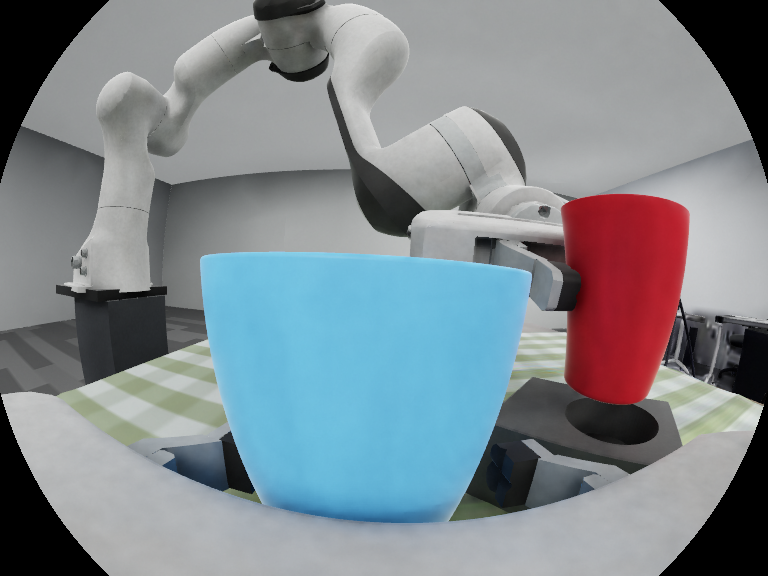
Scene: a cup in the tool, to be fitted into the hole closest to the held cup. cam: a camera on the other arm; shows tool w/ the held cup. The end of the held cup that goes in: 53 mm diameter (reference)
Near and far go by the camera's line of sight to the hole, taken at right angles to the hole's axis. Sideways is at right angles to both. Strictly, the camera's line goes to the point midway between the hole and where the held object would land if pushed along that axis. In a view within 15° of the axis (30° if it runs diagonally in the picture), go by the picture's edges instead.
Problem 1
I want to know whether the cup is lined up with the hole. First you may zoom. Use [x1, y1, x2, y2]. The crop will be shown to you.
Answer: [408, 160, 768, 520]
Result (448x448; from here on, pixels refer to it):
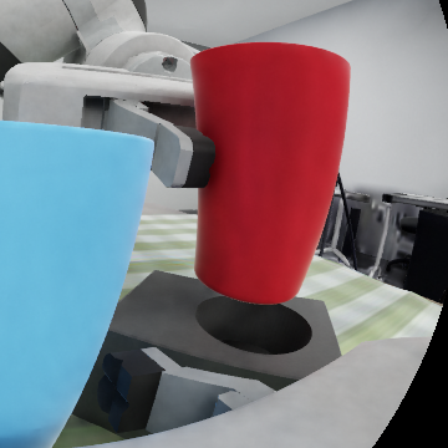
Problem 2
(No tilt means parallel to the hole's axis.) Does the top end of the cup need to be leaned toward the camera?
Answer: No
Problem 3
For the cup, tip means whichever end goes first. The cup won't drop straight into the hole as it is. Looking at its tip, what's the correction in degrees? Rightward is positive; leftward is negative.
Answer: +2°
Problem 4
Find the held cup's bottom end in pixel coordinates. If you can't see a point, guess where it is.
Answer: [246, 279]
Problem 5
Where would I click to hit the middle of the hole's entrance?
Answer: [254, 320]
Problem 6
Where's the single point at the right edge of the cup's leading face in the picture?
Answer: [298, 291]
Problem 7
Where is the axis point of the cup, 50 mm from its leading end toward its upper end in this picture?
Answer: [269, 150]
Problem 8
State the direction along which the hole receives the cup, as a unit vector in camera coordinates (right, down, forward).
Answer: [-0.05, 1.00, 0.05]
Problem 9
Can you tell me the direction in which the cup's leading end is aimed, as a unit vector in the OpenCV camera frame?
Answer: [-0.04, 0.99, 0.10]
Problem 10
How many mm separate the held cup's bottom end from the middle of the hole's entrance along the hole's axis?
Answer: 16.4 mm
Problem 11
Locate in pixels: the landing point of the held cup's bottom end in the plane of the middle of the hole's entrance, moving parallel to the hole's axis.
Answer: [236, 317]
